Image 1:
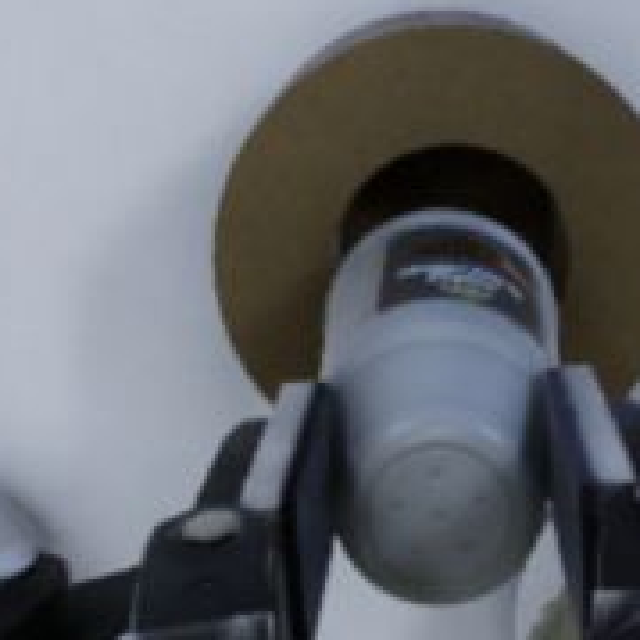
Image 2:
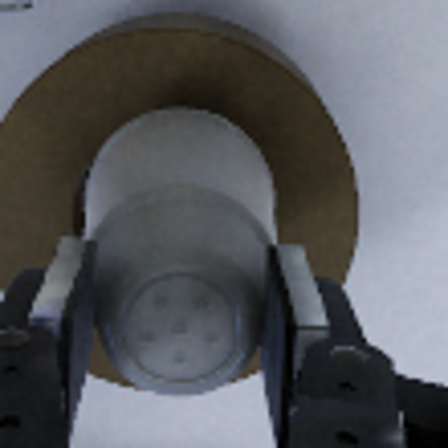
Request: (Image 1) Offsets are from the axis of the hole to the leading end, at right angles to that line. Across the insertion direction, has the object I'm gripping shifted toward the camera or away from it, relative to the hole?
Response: It has shifted away from the camera.
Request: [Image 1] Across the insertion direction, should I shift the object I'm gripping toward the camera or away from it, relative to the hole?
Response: I should shift it toward the camera.
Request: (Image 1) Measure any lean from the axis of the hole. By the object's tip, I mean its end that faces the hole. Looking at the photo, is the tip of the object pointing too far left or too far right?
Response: It's pointing too far right.
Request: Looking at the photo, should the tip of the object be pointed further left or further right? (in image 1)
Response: It should be pointed further left.
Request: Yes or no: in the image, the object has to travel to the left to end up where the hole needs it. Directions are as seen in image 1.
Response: No
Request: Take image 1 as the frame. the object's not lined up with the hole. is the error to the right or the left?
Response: to the left
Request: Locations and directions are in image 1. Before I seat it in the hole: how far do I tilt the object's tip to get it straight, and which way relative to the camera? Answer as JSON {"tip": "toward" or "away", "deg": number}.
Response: {"tip": "toward", "deg": 2}
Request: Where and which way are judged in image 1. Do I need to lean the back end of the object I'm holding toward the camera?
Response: No.
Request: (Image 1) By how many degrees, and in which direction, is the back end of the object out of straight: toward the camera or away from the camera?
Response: 2°, toward the camera
